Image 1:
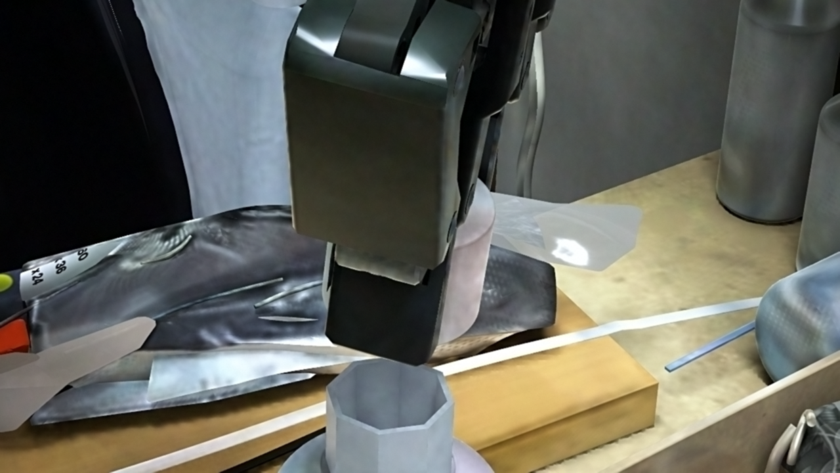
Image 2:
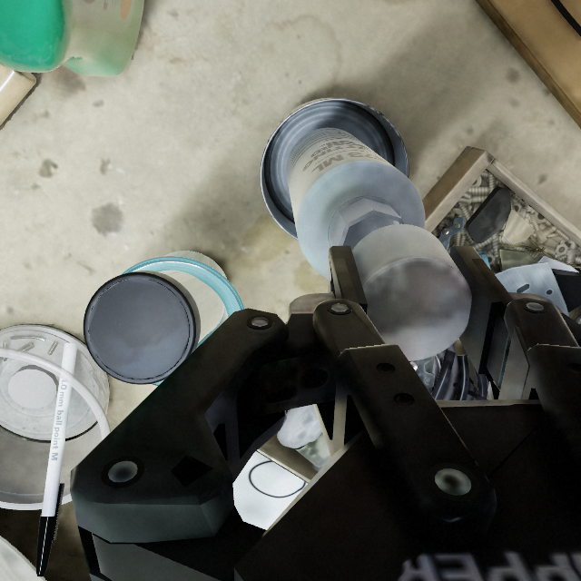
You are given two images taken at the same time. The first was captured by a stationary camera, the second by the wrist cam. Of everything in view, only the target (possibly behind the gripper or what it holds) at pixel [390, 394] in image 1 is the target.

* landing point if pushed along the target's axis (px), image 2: (382, 250)

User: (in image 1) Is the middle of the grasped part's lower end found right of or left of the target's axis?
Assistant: right

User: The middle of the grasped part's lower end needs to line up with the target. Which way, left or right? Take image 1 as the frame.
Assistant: left
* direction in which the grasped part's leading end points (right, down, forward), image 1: [-0.12, 0.79, 0.60]
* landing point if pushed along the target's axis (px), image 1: (397, 387)
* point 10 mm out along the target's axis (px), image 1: (391, 356)
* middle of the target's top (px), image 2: (374, 248)
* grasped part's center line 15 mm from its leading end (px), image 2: (405, 294)
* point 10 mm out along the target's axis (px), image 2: (380, 257)
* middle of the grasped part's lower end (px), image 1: (400, 298)

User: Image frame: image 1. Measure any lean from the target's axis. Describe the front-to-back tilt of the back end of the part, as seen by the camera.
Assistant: Leaning toward the camera

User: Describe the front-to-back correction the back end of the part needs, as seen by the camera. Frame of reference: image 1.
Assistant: Leaning away from the camera
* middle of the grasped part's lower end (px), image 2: (396, 272)
